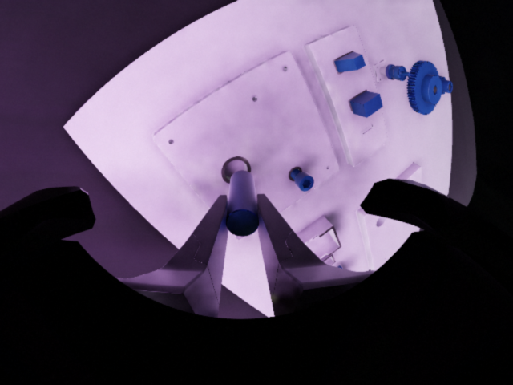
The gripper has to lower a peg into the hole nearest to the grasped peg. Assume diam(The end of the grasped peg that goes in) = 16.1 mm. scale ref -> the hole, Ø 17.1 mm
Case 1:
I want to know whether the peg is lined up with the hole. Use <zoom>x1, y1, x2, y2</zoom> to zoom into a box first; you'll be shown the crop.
<zoom>220, 140, 320, 240</zoom>
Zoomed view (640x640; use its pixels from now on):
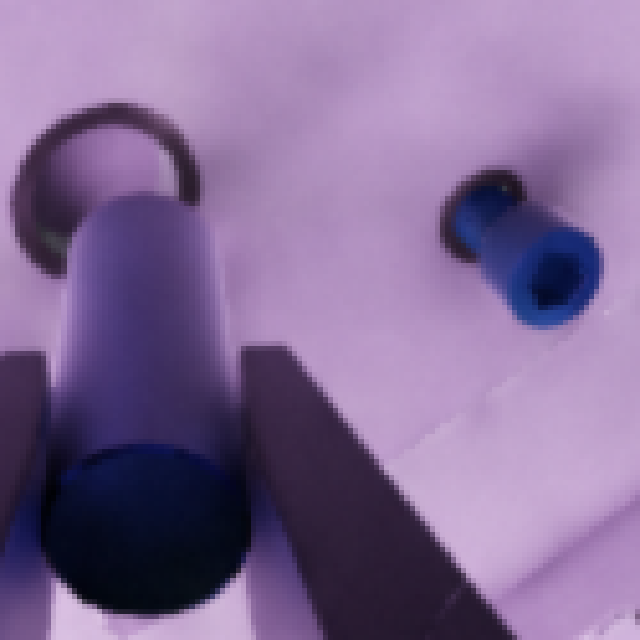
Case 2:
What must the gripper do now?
Tilt the peg's rear end 15° to the right, pivoting on its leading end. Move the peg 1 mm to the left and 2 mm toward the top of the picture. Then slide it straight in.
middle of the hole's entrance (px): [106, 198]
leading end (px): [144, 262]
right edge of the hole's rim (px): [179, 188]
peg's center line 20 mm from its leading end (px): [145, 353]
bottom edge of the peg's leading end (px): [146, 331]
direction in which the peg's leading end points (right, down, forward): [-0.06, -0.46, 0.89]
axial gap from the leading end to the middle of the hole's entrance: 14 mm
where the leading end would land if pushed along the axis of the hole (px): [111, 210]
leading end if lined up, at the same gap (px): [139, 249]
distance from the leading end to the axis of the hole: 2 mm
